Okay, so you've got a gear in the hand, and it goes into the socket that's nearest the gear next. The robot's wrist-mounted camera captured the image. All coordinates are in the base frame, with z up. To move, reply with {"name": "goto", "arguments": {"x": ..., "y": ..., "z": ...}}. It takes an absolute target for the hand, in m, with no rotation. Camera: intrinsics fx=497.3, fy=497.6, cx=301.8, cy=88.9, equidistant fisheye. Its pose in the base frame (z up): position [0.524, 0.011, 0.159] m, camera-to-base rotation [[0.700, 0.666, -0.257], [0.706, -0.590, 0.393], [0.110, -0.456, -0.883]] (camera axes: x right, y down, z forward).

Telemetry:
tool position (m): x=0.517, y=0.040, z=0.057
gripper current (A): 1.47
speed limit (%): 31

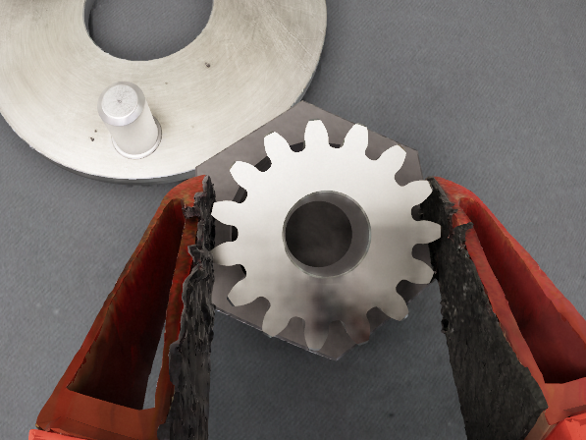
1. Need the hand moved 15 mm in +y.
{"name": "goto", "arguments": {"x": 0.517, "y": 0.055, "z": 0.057}}
